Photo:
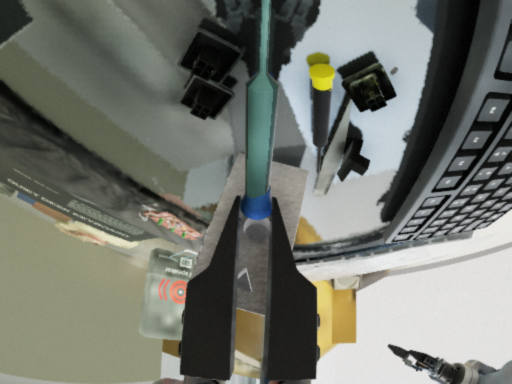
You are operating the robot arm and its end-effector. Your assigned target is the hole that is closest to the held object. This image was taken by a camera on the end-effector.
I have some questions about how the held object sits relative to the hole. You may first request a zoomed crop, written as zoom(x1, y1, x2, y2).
zoom(180, 130, 350, 300)
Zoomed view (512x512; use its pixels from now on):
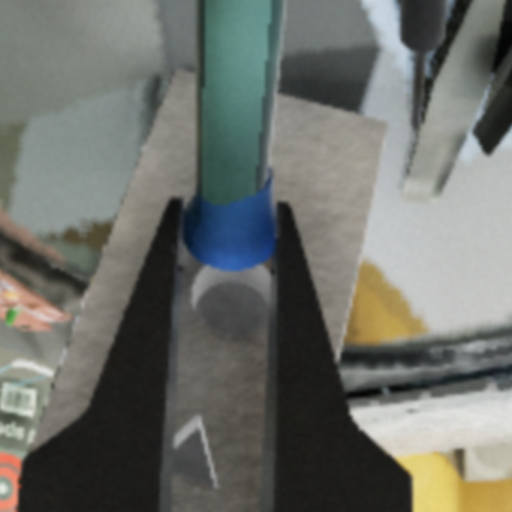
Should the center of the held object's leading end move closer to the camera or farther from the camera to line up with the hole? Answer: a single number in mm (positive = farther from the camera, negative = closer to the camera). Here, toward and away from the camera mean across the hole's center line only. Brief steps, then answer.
Leading end at [230, 236], hole at [234, 295]
Gap along the axis ≈ 18.4 mm
Pushed straight in, it lands at [226, 288]
Its miss has a component of 5.8 px farther from the camera
Scale that way ≈ 6.52 px/mm
Offset = 5.8 / 6.52 = 0.9 mm
So: -0.9
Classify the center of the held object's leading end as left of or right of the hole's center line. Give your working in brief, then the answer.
Leading end at [230, 236], hole at [234, 295]
Gap along the axis ≈ 18.4 mm
Pushed straight in, it lands at [226, 288]
Its miss has a component of 9.3 px left
Scale that way ≈ 6.96 px/mm
Offset = 9.3 / 6.96 = 1.3 mm
So: left
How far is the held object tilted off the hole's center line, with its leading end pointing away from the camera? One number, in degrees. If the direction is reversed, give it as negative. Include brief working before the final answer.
Leading end at [230, 236]
30 mm back along its center line: [242, 31]
If it were straight, that would be at [242, 89]
The difference has a component of 64.3 px farther from the camera
At about 8.93 px/mm, that's 64.3 / 8.93 = 7.2 mm
Its back end leans asin(7.2 / 30) = 14° that way, so its leading end points closer to the camera
So: -14
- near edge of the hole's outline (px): [230, 336]
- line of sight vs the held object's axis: 38°
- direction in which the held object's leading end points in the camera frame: [-0.03, 0.67, 0.74]
